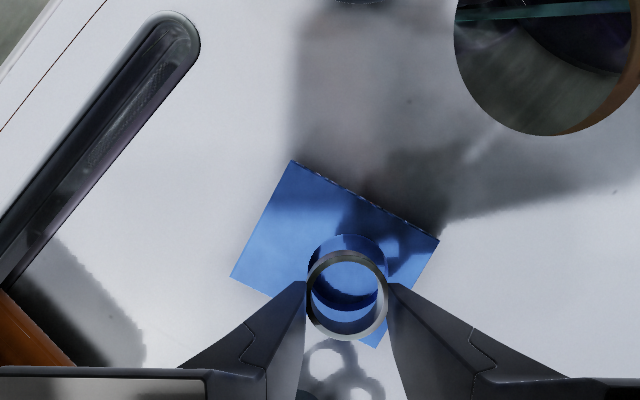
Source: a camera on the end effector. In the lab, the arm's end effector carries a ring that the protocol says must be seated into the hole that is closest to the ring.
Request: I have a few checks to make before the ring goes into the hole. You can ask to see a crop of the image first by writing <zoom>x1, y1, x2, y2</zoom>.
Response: <zoom>290, 190, 470, 370</zoom>
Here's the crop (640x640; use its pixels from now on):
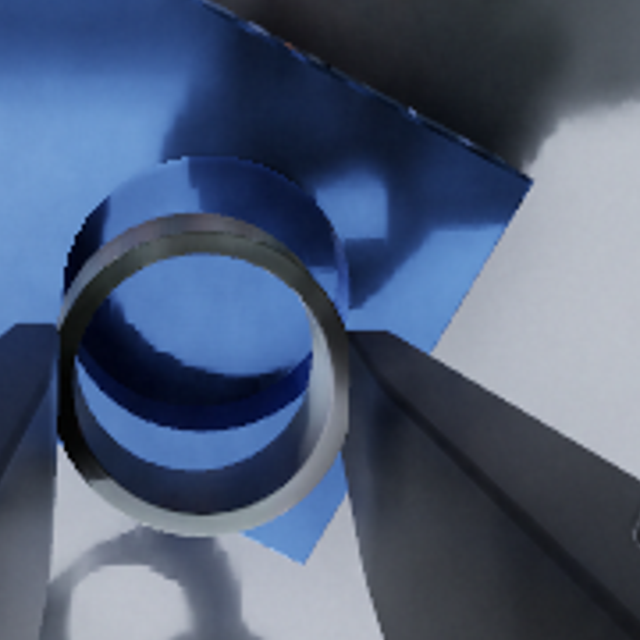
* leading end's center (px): [194, 351]
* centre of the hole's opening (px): [206, 296]
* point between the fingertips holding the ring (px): [177, 381]
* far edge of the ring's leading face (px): [231, 486]
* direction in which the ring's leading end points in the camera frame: [0.00, -0.01, 1.00]
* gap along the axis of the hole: 13.4 mm
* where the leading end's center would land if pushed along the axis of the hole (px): [181, 301]
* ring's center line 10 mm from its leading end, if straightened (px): [205, 397]
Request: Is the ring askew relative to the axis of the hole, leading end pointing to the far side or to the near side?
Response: far side
